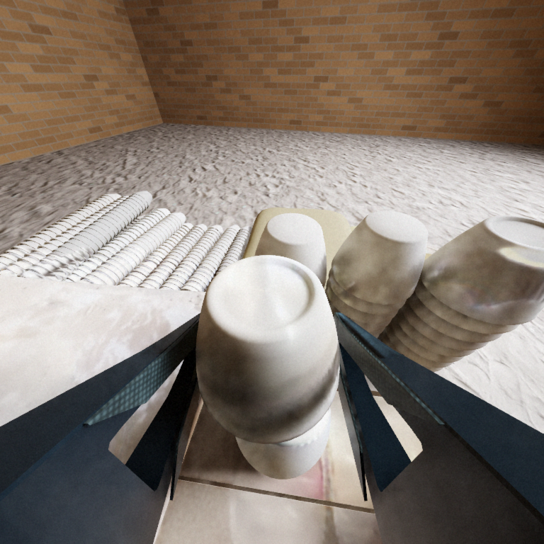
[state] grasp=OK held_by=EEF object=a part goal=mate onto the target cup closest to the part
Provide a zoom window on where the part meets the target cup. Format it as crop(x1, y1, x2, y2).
crop(150, 244, 450, 544)
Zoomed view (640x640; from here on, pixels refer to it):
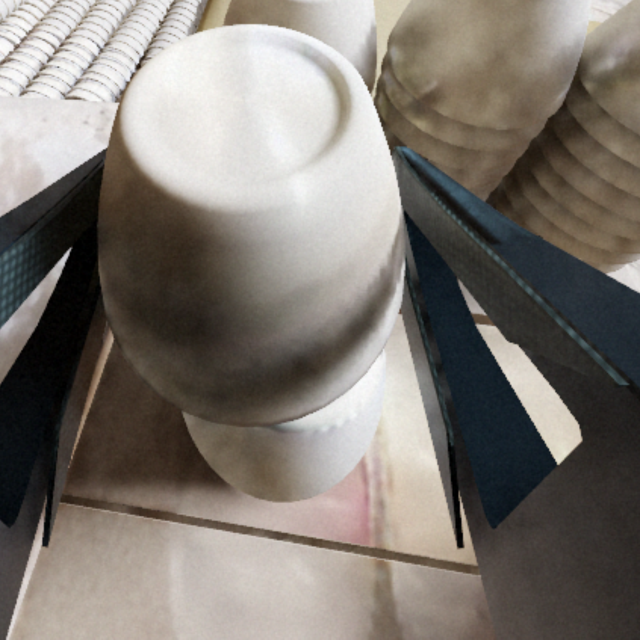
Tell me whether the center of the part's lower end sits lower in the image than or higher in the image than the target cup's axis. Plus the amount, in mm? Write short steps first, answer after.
Bottom at [253, 235], target cup at [287, 320]
Gap along the axis ≈ 23.6 mm
Pushed straight on, it lands at [253, 266]
Its miss has a component of 53.9 px up in the image
Scale that way ≈ 4.16 px/mm
Offset = 53.9 / 4.16 = 13.0 mm
=> 13.0 mm higher
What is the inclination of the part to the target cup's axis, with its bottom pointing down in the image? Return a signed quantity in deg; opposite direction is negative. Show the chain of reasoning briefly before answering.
Bottom at [253, 235]
30 mm back along its center line: [248, 159]
If it were straight, that would be at [251, 174]
The difference has a component of 15.7 px up in the image
At about 4.84 px/mm, that's 15.7 / 4.84 = 3.2 mm
Its back end leans asin(3.2 / 30) = 6° that way, so its bottom points down in the image
=> +6
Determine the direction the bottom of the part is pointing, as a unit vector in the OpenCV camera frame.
[0.02, 0.76, 0.64]
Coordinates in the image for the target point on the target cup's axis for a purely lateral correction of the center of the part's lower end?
[293, 296]
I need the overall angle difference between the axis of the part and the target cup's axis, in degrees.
6
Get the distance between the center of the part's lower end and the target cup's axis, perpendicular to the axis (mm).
15.7
